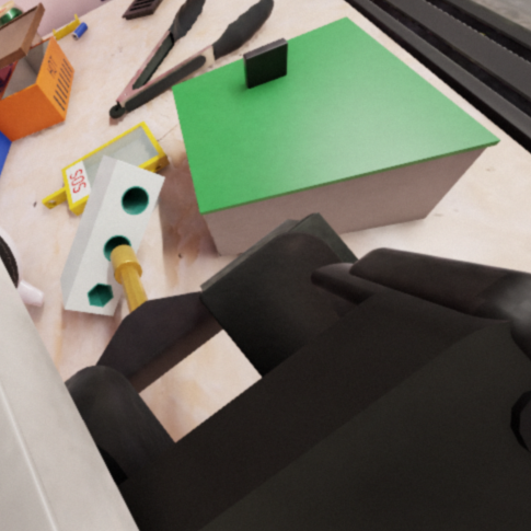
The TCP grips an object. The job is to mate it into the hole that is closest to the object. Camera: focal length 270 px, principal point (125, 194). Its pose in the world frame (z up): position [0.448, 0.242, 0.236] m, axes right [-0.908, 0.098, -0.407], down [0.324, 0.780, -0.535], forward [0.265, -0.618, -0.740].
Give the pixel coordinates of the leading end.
(122, 254)

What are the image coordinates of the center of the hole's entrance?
(117, 248)

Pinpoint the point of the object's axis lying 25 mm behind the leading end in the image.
(129, 276)

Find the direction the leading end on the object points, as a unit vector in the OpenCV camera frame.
[-0.18, -0.30, 0.94]

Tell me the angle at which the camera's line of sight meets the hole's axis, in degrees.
29°

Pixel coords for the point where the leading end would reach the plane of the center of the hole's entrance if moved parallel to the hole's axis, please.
(116, 246)

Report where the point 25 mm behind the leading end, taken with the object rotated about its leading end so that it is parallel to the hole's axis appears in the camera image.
(134, 272)

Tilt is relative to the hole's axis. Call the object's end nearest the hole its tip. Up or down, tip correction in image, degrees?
Down 5°

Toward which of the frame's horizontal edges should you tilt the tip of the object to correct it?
Toward the bottom edge

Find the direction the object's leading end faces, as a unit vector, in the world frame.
[0.31, -0.83, -0.46]

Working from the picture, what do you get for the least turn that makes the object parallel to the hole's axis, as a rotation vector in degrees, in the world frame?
[1, -4, 7]

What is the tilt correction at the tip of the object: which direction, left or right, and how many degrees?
Left, 7°

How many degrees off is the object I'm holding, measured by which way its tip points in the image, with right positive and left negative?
7°

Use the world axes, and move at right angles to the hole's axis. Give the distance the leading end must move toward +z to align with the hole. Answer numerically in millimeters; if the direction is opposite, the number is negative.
-1

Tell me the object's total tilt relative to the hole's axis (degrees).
8°
